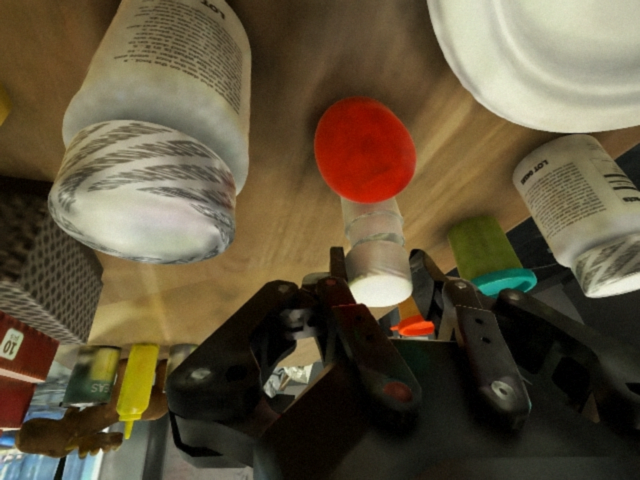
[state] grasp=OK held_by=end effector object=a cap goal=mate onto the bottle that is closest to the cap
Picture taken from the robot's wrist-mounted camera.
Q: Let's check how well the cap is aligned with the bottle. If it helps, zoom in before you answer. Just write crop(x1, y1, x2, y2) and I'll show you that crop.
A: crop(310, 200, 430, 320)
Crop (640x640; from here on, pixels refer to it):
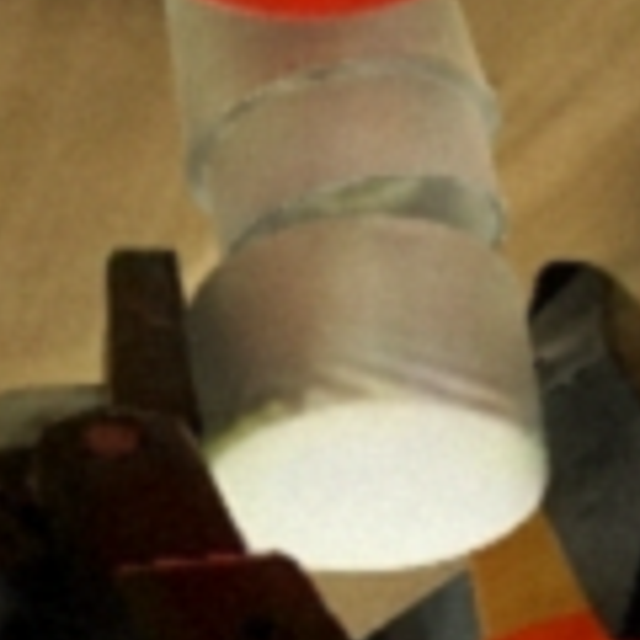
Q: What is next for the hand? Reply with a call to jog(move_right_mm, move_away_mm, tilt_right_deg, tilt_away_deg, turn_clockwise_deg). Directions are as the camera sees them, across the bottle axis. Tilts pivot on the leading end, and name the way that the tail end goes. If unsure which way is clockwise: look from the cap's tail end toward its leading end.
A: jog(2.5, 3.1, 5, 9, 0)
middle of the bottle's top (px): (364, 253)
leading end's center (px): (351, 318)
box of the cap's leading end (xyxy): [185, 214, 521, 407]
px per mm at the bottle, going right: 9.9
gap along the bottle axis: 8.5 mm
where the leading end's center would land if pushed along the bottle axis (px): (336, 244)
